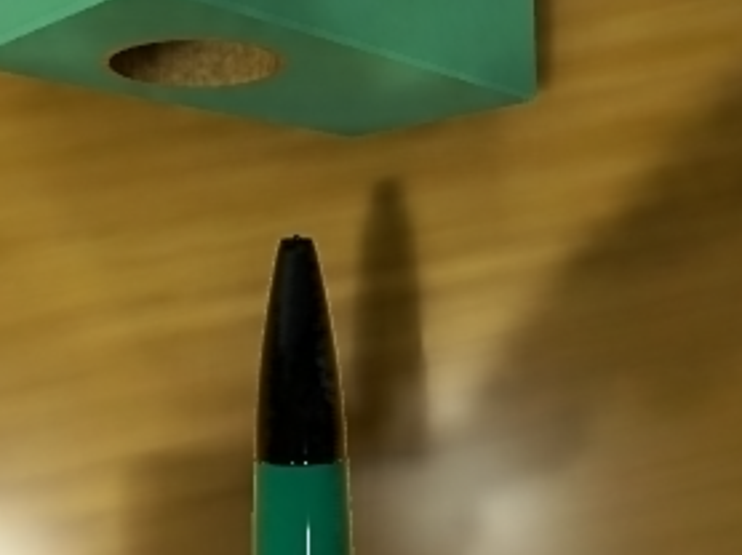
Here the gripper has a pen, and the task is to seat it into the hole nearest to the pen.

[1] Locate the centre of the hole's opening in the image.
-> [195, 65]
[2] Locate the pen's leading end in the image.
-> [296, 235]
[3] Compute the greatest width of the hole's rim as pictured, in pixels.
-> 172 px
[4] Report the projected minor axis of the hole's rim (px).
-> 46 px
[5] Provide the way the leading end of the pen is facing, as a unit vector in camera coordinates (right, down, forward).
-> [-0.02, -1.00, -0.05]
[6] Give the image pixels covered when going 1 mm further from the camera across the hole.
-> 2.9
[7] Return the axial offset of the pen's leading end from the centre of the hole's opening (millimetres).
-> 15.9 mm
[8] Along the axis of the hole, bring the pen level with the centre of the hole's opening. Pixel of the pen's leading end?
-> [290, 75]
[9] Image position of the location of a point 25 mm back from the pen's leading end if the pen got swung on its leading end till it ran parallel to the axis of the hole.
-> [305, 482]
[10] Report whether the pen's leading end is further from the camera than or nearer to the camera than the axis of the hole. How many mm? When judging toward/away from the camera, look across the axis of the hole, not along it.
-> further, 4.0 mm
